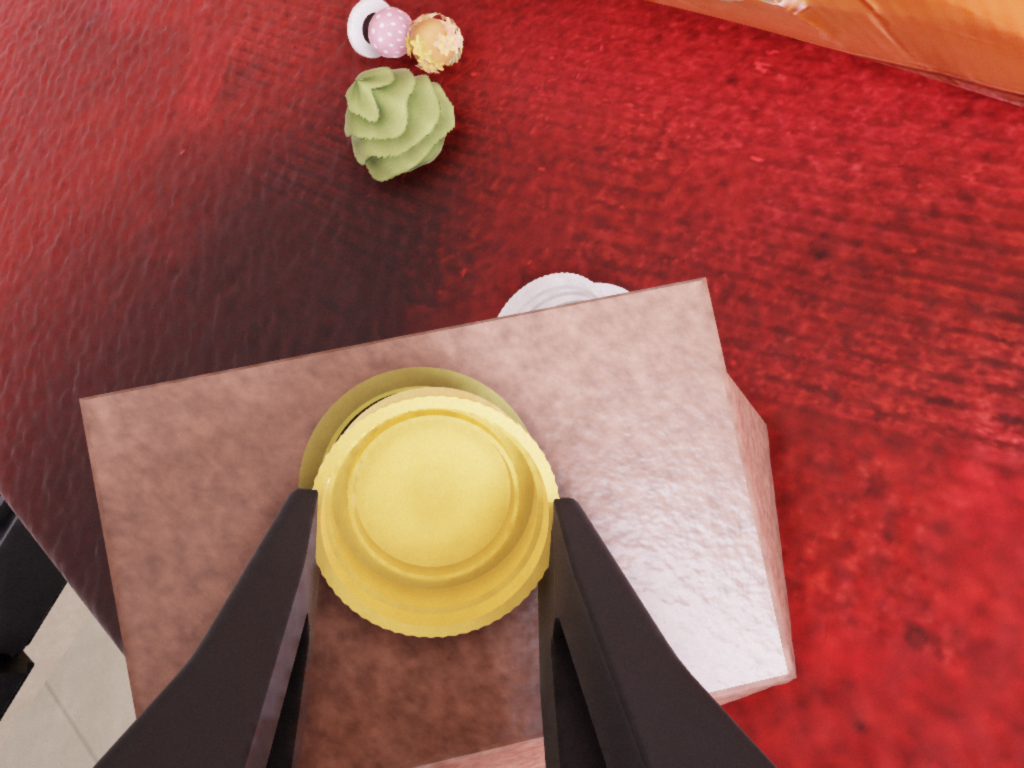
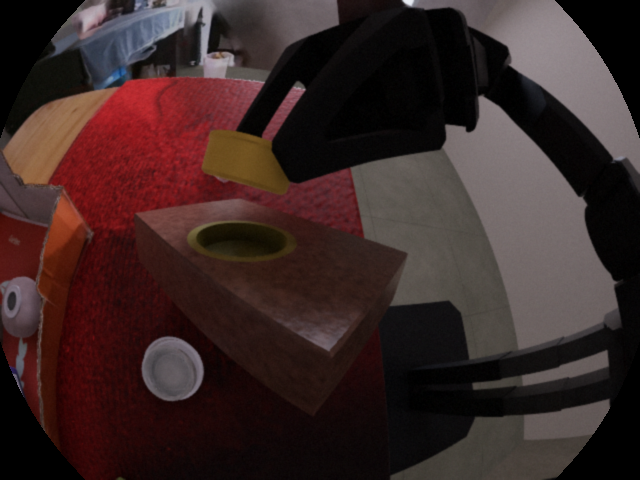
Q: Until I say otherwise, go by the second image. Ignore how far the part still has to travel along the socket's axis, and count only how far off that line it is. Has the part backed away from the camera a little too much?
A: Yes

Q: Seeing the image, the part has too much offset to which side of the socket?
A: The left

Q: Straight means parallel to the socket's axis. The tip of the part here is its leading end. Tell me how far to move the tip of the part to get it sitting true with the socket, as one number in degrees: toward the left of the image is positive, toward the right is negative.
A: -12°

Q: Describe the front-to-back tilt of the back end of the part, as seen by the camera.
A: Leaning away from the camera

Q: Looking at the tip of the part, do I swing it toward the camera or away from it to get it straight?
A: Away

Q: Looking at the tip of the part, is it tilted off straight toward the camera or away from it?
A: Toward
